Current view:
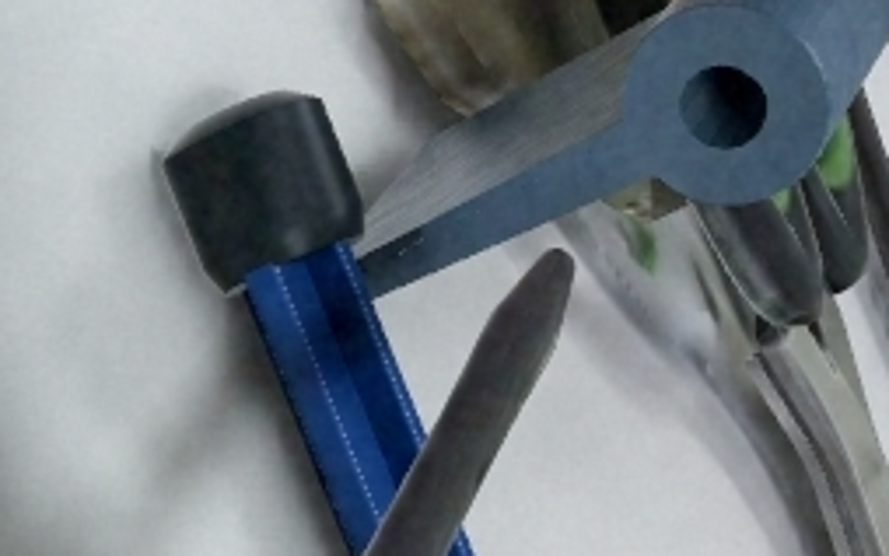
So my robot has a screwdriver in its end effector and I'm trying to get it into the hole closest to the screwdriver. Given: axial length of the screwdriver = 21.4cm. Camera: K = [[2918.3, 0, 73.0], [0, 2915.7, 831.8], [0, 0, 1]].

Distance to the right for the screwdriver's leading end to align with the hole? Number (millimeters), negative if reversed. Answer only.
9
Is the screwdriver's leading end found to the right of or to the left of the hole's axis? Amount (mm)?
left, 9 mm
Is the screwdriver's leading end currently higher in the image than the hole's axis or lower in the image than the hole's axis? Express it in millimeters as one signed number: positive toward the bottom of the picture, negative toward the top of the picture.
8
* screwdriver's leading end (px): [558, 263]
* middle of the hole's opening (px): [723, 107]
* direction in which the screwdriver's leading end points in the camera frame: [0.39, -0.63, 0.67]
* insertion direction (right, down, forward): [0.42, -0.56, 0.71]
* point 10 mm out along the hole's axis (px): [694, 149]
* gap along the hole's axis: 21 mm
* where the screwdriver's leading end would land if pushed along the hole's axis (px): [624, 172]
